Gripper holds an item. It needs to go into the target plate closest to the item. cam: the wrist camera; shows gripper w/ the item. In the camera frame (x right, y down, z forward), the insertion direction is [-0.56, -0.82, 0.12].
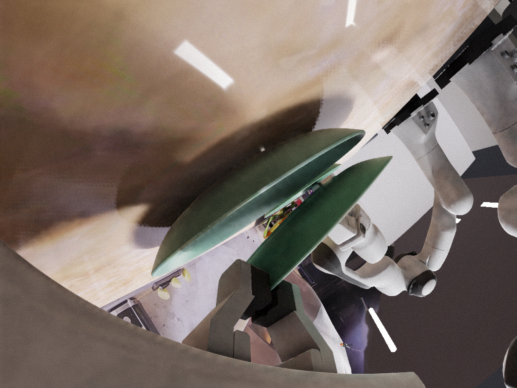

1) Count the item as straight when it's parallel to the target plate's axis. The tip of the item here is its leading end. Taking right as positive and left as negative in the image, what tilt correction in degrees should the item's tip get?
11°

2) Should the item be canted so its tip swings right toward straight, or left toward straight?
Right

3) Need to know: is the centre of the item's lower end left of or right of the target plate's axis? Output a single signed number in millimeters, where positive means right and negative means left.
9.3

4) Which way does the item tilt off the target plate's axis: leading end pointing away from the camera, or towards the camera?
Away

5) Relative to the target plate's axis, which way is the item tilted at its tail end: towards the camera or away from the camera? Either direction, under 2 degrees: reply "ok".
Towards
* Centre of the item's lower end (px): (290, 228)
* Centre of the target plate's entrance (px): (262, 209)
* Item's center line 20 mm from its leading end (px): (309, 247)
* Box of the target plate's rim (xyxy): [155, 134, 362, 275]
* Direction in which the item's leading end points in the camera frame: [-0.68, -0.67, 0.31]
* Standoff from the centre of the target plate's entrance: 23.7 mm
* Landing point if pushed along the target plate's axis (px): (273, 203)
